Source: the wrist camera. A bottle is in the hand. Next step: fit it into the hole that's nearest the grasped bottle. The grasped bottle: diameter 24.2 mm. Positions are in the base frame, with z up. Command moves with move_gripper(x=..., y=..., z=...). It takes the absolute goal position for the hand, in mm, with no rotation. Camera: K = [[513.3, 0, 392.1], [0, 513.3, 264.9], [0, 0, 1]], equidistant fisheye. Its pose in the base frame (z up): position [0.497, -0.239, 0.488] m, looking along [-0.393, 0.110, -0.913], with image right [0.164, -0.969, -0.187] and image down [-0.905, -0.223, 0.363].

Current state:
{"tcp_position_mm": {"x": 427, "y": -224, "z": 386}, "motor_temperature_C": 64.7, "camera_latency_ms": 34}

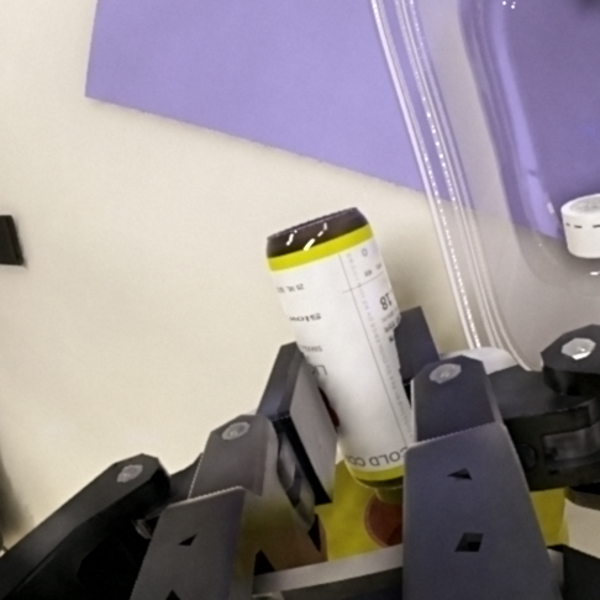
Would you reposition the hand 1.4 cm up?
move_gripper(x=427, y=-224, z=400)
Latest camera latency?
34 ms
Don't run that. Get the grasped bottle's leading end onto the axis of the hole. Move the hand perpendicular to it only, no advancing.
move_gripper(x=428, y=-225, z=385)
